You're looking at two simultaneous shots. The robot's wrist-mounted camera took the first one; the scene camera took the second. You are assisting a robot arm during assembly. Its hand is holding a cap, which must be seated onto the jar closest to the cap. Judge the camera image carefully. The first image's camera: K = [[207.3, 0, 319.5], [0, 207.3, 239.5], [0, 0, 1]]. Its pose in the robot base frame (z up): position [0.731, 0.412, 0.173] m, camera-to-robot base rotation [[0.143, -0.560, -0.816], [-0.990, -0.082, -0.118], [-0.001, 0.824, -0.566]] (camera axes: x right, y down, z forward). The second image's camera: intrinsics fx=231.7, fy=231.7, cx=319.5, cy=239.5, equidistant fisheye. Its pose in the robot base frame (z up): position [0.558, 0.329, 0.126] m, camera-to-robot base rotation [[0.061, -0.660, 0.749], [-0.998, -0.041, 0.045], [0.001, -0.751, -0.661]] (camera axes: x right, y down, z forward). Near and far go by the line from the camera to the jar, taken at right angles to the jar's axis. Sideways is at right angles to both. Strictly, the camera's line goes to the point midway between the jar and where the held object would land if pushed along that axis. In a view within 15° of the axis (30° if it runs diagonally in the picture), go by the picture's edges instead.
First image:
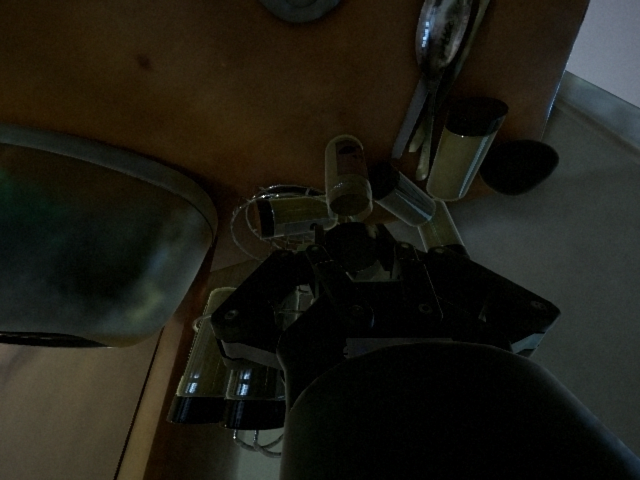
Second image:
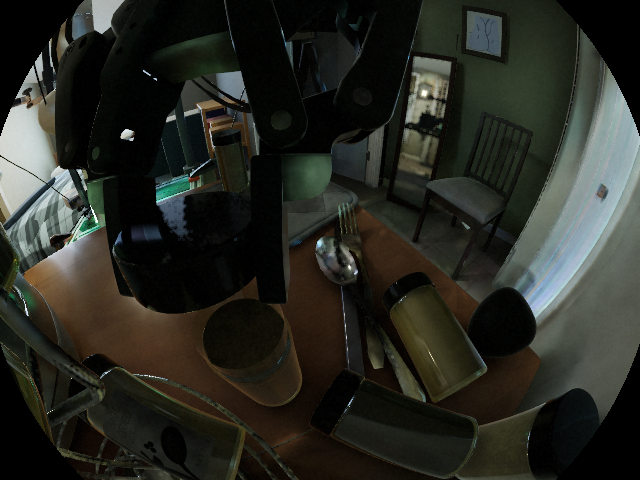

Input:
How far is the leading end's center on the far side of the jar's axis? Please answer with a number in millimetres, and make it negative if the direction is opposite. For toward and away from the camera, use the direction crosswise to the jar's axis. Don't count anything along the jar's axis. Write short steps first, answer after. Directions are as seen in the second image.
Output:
The second image: leading end at (195, 259), jar at (241, 332)
The first image: leading end at (349, 242), jar at (349, 203)
Let g be the gap along the axis, d the offset away from the second image's camera, and s the offset to the right in the second image
s ≈ -1.9 mm
In the second image it looks 25.5 mm out along the axis: 0.51 g + 0.86 d + 0.02 s = 25.5
In the first image it looks 31.0 mm out along the axis: 0.72 g - 0.63 d - 0.29 s = 31.0
Solving: g = 44.9 mm, d = 3.0 mm
Final answer: 3.0

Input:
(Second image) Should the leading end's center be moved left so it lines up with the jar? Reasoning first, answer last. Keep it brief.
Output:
Leading end at (195, 259), jar at (241, 332)
Gap along the axis ≈ 45.0 mm
Pushed straight on, it lands at (235, 330)
Its miss has a component of 4.3 px left
Scale that way ≈ 2.19 px/mm
Offset = 4.3 / 2.19 = 2.0 mm
Final answer: No

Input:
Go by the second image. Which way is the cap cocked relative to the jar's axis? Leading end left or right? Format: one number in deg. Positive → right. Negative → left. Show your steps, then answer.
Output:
Leading end at (195, 259)
10 mm back along its center line: (186, 230)
If it were straight, that would be at (183, 233)
The difference has a component of 4.1 px right
At about 3.48 px/mm, that's 4.1 / 3.48 = 1.2 mm
Its tail end leans asin(1.2 / 10) = 7° that way, so its leading end points left
Final answer: -7

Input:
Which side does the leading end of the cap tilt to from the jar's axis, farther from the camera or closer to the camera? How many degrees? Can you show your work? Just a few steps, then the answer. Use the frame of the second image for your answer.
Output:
Leading end at (195, 259)
10 mm back along its center line: (186, 230)
If it were straight, that would be at (183, 233)
The difference has a component of 2.5 px farther from the camera
At about 1.89 px/mm, that's 2.5 / 1.89 = 1.3 mm
Its tail end leans asin(1.3 / 10) = 7° that way, so its leading end points closer to the camera
Final answer: 7° closer
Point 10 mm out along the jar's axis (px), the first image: (350, 211)
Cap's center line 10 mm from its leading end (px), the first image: (351, 252)
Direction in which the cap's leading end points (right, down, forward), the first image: [-0.02, -0.71, 0.70]
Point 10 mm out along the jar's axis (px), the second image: (235, 321)
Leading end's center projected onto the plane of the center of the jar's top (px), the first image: (345, 202)
